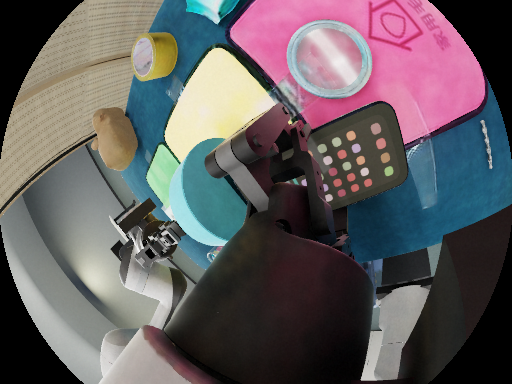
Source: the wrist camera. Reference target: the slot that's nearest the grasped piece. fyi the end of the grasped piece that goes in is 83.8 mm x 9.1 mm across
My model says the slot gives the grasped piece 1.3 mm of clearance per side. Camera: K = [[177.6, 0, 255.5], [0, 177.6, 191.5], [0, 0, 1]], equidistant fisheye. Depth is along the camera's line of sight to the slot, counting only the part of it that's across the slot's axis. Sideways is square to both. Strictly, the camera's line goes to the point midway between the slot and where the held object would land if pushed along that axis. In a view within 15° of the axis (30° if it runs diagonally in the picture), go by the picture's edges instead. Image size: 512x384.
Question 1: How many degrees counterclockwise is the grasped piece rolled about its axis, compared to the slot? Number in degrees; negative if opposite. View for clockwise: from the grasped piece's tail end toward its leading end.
1
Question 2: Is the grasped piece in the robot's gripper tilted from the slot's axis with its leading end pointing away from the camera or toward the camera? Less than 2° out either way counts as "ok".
Toward
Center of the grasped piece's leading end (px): (250, 203)
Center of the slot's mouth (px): (235, 185)
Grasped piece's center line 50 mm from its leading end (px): (289, 187)
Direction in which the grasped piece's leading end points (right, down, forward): [-0.80, 0.35, 0.49]
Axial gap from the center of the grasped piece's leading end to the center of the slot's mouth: 12 mm
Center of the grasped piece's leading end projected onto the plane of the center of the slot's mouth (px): (243, 206)
